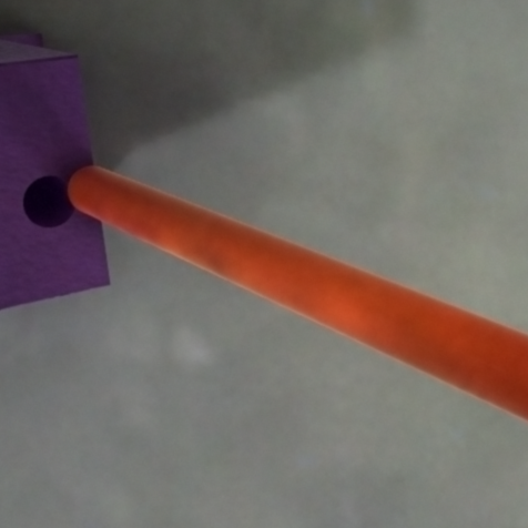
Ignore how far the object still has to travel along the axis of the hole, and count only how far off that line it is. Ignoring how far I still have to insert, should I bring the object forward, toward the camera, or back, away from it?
I should bring it forward.

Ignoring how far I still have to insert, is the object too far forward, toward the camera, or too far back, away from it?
It's too far back.

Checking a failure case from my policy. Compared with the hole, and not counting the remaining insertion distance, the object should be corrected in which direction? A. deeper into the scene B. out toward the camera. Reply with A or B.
B

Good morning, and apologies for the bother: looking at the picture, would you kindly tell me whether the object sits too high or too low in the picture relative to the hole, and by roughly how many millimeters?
Too high, by 4.6 mm

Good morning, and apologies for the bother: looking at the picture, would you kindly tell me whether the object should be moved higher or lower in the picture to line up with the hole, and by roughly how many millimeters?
Lower, by 4.6 mm
